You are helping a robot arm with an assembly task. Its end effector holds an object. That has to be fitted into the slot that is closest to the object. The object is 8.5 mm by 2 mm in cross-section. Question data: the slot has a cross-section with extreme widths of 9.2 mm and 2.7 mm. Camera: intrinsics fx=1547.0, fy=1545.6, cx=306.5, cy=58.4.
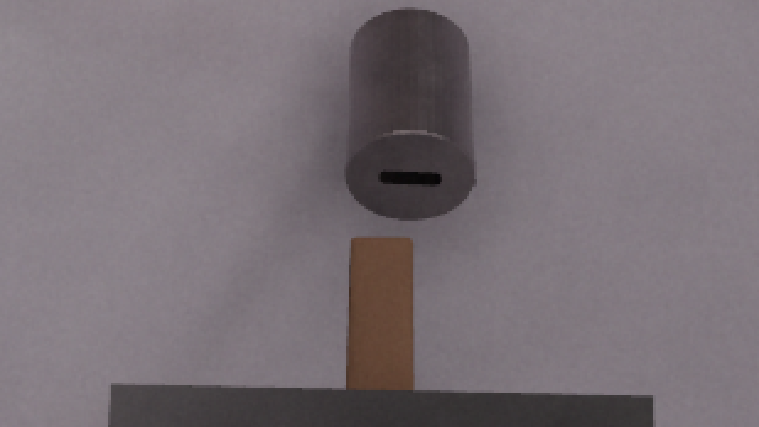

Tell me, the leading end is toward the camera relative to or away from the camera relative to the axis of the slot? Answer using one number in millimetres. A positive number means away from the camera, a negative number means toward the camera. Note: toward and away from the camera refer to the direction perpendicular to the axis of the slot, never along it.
-5.6

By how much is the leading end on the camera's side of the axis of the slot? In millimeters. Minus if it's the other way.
5.6

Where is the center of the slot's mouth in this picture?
(410, 178)

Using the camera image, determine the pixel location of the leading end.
(381, 239)

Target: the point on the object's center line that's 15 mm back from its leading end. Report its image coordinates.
(380, 329)

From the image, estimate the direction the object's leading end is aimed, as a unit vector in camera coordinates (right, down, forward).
[0.04, -0.69, 0.72]

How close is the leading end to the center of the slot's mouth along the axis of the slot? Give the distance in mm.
16.4 mm

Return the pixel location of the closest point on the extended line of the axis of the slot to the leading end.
(410, 265)

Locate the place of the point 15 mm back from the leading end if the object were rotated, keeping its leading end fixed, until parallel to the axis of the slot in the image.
(380, 328)

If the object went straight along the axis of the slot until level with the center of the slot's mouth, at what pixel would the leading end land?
(382, 151)
